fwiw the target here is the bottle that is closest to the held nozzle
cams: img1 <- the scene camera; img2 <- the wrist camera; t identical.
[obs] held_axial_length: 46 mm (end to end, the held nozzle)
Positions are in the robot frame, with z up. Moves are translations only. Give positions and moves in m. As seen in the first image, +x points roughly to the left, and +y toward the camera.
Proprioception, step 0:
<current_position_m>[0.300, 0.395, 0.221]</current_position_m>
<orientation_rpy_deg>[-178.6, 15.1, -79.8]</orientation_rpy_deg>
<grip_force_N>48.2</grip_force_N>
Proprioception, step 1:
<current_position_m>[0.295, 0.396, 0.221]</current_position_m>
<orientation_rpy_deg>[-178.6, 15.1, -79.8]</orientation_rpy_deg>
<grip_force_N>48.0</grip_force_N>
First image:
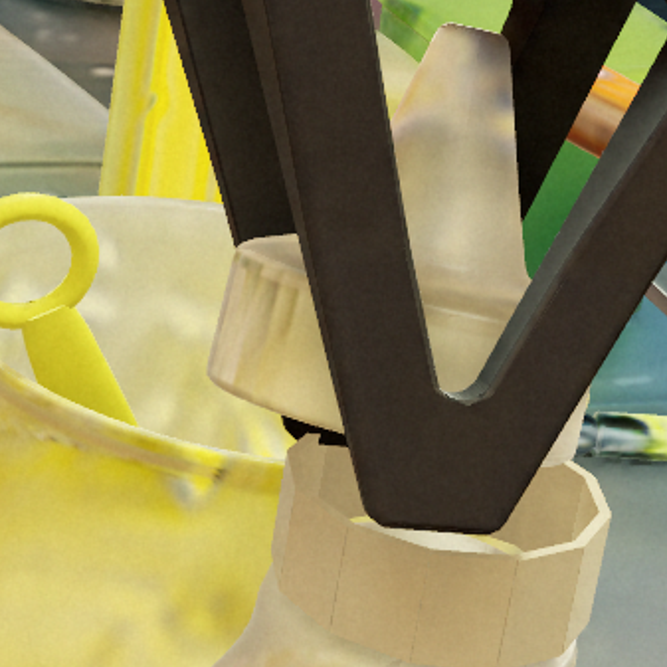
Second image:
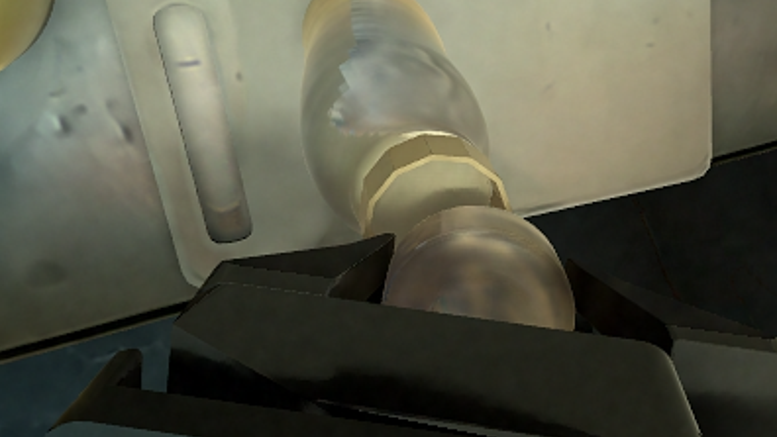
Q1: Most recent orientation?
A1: [-178.6, 15.1, -79.8]
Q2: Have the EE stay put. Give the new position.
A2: [0.295, 0.396, 0.221]
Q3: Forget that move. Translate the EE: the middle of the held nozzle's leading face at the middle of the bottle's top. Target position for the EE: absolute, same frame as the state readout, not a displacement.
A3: [0.286, 0.386, 0.210]
